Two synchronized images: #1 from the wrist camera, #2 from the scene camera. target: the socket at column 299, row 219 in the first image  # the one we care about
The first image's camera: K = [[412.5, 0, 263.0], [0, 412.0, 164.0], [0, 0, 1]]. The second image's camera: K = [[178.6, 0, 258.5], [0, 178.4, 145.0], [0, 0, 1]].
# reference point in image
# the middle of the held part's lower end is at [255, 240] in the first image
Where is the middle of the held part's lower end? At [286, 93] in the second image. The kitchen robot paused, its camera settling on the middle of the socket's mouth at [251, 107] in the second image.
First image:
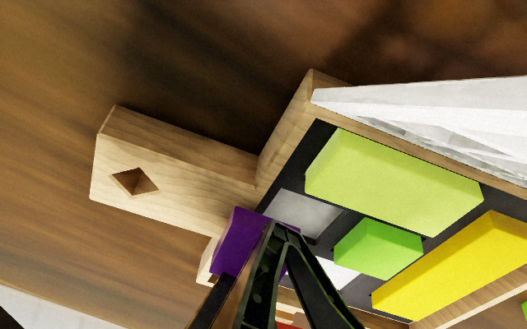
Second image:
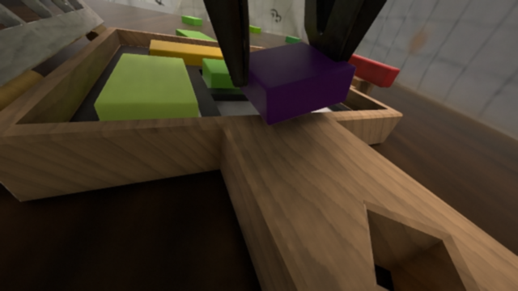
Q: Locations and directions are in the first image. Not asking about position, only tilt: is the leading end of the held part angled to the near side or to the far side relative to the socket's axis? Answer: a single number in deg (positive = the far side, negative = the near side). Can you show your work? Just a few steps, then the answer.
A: If it were straight, the held part would be seen about 57° from end-on
It's seen about 42° from end-on
Its tail end leans 57 - 42 = 15° to the near side, so its leading end points to the far side
=> 15
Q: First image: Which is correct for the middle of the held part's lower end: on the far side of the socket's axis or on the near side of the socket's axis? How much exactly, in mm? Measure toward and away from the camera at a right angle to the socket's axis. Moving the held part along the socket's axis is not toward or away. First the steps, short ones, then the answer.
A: The first image: leading end at [255, 240], socket at [299, 219]
The second image: leading end at [286, 93], socket at [251, 107]
Let g be the gap along the axis, d the offset away from the first image's camera, and s the offset to the right in the first image
s ≈ -16.7 mm
In the first image it looks 9.8 mm out along the axis: 0.81 g + 0.59 d + 0.03 s = 9.8
In the second image it looks 11.2 mm across the axis (right is positive): 0.71 d - 0.71 s = 11.2
Solving: g = 13.4 mm, d = -0.9 mm
=> 0.9 mm to the near side
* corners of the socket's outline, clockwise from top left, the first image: [280, 187], [349, 211], [315, 246], [253, 226]
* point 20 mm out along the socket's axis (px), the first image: [296, 261]
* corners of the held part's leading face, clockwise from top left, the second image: [237, 86], [299, 70], [346, 102], [268, 127]
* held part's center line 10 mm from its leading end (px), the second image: [288, 63]
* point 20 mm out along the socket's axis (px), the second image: [259, 59]
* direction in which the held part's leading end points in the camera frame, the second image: [0.05, 0.70, 0.71]
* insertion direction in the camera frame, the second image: [-0.18, 0.79, 0.59]
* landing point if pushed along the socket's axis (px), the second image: [277, 126]
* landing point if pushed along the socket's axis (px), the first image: [259, 213]
